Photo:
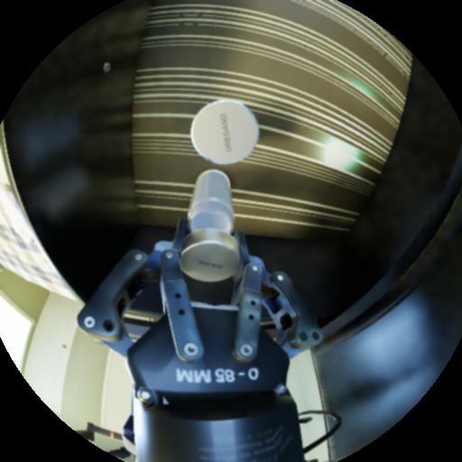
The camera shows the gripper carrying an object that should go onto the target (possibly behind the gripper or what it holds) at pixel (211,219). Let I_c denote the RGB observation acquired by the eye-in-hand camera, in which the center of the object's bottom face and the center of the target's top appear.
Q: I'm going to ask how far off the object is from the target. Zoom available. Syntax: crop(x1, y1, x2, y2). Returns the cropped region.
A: crop(160, 180, 270, 290)
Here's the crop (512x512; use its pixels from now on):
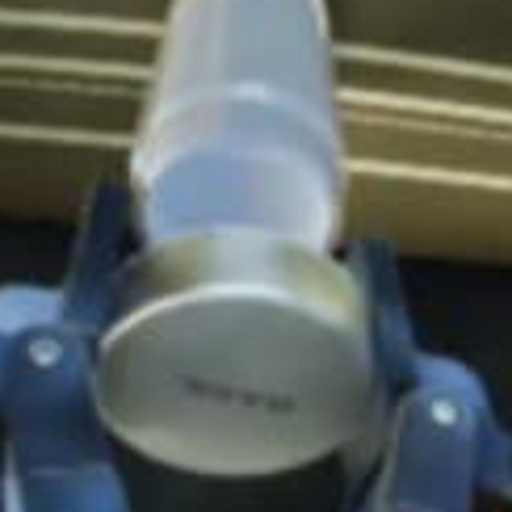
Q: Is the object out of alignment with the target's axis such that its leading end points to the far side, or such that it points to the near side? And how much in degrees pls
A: 1° to the far side
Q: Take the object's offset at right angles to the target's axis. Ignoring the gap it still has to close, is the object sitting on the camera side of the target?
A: No
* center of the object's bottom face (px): (234, 332)
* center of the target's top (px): (238, 183)
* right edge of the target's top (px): (345, 189)
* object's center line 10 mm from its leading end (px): (233, 378)
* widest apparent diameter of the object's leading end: 271 px
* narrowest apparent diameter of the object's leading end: 190 px
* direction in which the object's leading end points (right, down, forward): [-0.07, -0.63, 0.77]
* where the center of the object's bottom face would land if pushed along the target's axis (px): (240, 196)
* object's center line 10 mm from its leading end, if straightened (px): (232, 379)
